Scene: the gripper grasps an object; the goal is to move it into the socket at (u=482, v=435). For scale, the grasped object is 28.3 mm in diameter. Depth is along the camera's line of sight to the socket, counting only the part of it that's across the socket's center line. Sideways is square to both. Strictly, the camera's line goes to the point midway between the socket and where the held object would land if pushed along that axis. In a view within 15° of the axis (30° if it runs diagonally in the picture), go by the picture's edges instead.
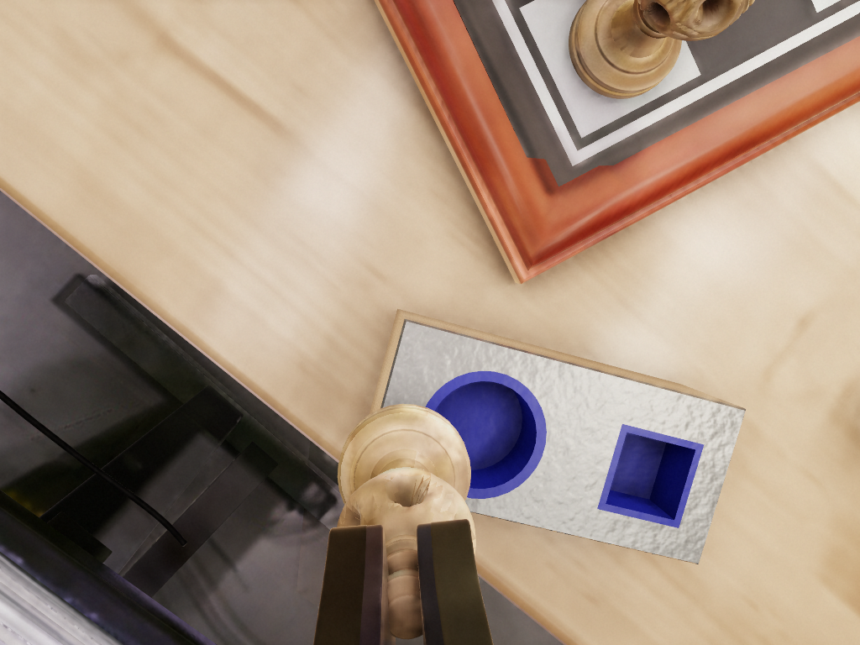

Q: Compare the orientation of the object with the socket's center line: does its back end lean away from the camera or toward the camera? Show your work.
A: Leading end at (404, 466)
50 mm back along its center line: (403, 555)
If it were straight, that would be at (425, 574)
The difference has a component of 26.2 px toward the camera
At about 6.6 px/mm, that's 26.2 / 6.6 = 4.0 mm
Its back end leans asin(4.0 / 50) = 5° that way, so its leading end points away from the camera
=> toward

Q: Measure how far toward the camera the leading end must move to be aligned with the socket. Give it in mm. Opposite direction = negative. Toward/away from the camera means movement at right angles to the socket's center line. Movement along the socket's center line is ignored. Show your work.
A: Leading end at (404, 466), socket at (482, 435)
Gap along the axis ≈ 27.1 mm
Pushed straight in, it lands at (398, 434)
Its miss has a component of 35.7 px toward the camera
Scale that way ≈ 3.67 px/mm
Offset = 35.7 / 3.67 = 9.7 mm
=> -9.7
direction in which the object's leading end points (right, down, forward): [-0.04, -0.03, 1.00]
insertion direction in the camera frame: [-0.10, -0.09, 0.99]
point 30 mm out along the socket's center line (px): (507, 471)
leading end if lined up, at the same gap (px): (504, 467)
